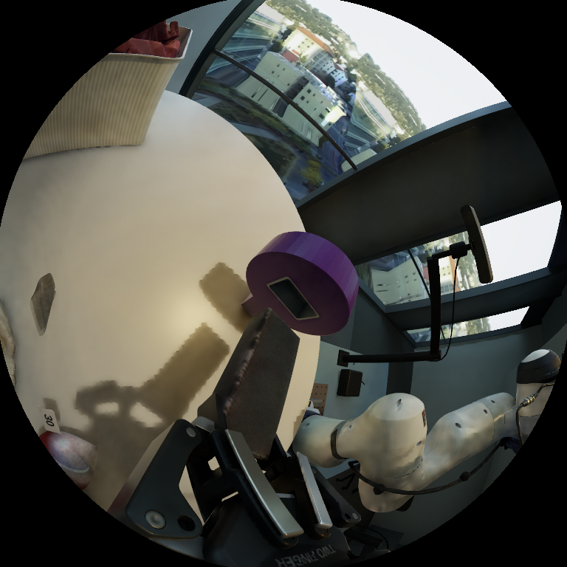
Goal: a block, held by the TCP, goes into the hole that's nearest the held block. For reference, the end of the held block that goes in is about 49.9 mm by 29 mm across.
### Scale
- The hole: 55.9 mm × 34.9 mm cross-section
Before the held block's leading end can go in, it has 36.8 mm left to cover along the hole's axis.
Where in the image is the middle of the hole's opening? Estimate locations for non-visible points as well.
(293, 300)
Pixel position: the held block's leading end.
(276, 327)
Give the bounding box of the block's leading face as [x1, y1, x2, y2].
[251, 305, 301, 345]
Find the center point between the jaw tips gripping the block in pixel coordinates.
(235, 415)
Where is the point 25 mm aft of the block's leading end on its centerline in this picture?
(269, 345)
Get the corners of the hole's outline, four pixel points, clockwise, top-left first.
(268, 285), (288, 278), (318, 315), (296, 318)
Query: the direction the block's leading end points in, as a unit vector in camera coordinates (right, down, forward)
[0.23, -0.53, 0.81]
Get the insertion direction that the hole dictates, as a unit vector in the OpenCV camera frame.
[0.47, -0.65, 0.60]
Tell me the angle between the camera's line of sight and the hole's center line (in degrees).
56
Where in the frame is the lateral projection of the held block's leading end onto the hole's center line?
(276, 326)
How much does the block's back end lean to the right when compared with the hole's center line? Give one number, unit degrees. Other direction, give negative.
9
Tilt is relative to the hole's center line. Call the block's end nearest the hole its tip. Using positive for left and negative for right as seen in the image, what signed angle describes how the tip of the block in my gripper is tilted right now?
9°
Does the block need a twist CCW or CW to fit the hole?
It needs a 3° twist CW.
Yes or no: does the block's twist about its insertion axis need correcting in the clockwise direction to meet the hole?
Yes
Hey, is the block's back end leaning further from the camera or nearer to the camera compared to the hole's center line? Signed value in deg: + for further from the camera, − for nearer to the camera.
-18
